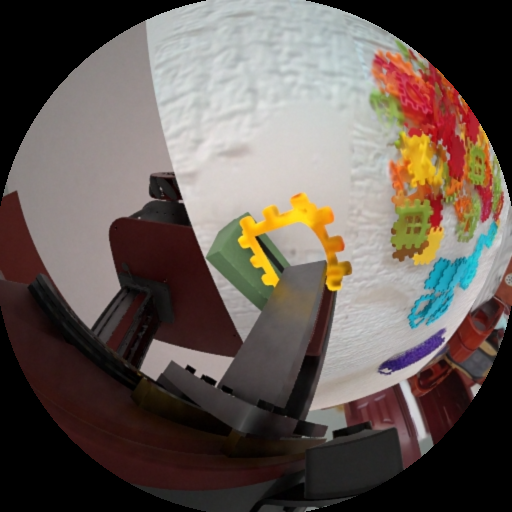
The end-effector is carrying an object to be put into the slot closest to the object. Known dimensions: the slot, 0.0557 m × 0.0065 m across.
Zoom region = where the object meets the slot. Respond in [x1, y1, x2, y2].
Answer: [80, 170, 380, 470]
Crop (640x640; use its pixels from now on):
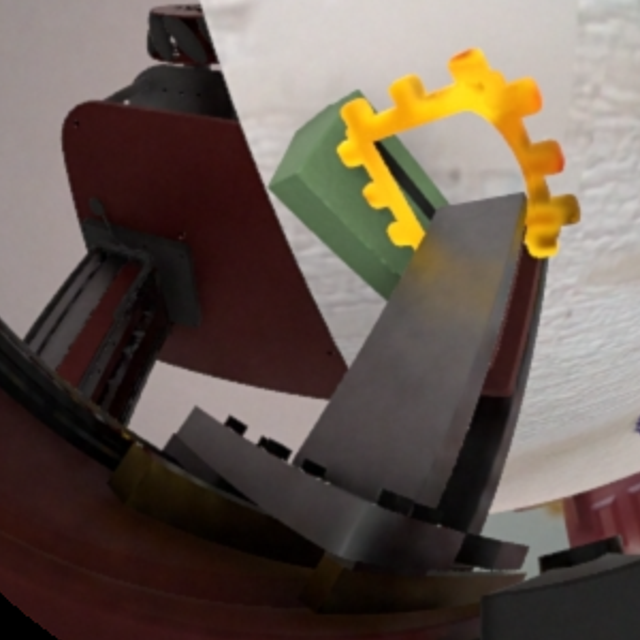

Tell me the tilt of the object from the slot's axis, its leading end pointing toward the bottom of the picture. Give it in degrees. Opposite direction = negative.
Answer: -5

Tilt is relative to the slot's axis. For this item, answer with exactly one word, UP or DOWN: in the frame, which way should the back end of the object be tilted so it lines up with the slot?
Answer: UP

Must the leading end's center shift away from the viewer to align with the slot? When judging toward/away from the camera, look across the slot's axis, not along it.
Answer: Yes

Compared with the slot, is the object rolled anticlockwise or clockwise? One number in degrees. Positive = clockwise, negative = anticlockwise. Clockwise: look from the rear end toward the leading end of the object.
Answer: 9

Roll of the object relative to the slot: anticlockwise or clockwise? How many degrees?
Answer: Clockwise, 9°

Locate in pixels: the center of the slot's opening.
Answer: (412, 190)

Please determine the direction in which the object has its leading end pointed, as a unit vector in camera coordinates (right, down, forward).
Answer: [-0.75, 0.19, 0.64]

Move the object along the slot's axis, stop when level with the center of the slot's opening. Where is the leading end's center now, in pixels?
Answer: (347, 204)

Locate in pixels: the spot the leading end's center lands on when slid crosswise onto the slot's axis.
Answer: (432, 184)
